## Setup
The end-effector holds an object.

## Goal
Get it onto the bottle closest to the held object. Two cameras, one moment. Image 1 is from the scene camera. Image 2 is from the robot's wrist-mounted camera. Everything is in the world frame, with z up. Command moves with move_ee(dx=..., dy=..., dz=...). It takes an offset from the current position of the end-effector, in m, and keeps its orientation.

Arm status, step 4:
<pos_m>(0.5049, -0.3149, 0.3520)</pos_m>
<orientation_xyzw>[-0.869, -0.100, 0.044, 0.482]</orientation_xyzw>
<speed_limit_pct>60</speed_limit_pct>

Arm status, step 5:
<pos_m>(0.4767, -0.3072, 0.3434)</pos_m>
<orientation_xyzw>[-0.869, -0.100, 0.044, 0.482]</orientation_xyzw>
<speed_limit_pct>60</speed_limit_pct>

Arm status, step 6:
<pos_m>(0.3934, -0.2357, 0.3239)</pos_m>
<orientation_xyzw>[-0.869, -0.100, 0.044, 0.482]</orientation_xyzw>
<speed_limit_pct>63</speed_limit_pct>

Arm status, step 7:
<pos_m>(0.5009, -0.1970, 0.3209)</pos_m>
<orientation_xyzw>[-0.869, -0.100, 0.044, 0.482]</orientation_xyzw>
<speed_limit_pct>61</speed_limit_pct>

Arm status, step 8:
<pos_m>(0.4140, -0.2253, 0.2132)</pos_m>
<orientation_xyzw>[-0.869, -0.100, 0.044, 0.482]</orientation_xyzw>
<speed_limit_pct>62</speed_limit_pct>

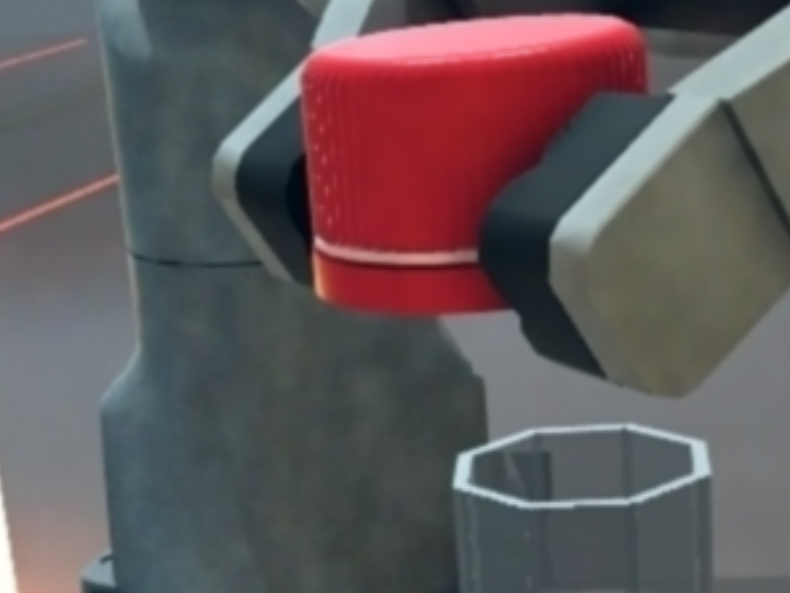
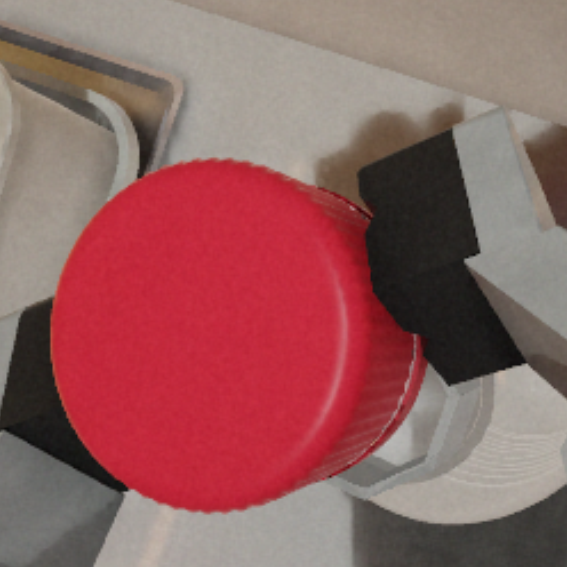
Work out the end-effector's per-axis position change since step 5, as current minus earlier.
(-0.0627, 0.0819, -0.1302)
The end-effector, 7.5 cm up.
move_ee(dx=0.0000, dy=0.0000, dz=0.0750)
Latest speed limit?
62%
